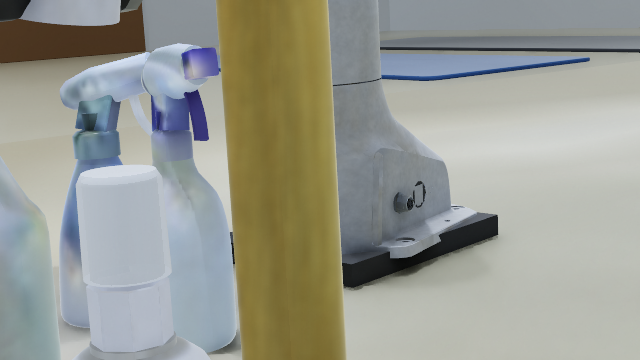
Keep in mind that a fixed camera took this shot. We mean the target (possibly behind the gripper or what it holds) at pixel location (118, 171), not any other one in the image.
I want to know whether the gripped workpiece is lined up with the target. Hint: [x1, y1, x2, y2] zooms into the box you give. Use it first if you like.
[0, 0, 290, 290]
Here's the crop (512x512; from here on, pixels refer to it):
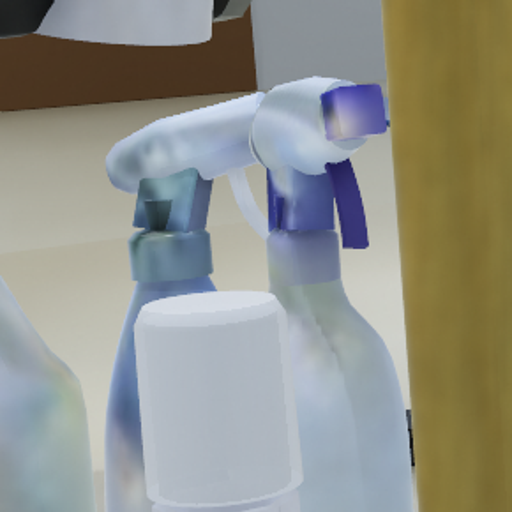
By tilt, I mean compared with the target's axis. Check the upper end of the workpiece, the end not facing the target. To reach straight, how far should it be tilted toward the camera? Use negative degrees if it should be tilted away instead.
-8°
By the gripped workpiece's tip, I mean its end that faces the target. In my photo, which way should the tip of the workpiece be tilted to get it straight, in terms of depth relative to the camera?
Toward the camera
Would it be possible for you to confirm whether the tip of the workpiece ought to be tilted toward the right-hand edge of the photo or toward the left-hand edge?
It ought to be tilted toward the right-hand edge.
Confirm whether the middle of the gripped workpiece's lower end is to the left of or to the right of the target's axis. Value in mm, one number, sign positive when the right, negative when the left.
-8
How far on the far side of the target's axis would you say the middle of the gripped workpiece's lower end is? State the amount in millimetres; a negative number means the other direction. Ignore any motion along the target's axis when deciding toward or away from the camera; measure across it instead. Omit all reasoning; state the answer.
-5
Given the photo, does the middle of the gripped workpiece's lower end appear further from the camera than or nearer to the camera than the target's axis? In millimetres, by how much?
5 mm nearer
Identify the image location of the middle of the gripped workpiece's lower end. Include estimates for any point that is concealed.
(109, 28)
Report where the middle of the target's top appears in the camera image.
(208, 301)
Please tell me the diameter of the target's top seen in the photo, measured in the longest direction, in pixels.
144
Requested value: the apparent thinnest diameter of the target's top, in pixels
21
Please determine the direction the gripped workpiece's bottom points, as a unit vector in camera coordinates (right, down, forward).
[-0.11, 0.96, 0.27]
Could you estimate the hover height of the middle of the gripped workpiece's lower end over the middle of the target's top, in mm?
32
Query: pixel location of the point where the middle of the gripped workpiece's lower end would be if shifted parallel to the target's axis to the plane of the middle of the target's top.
(137, 315)
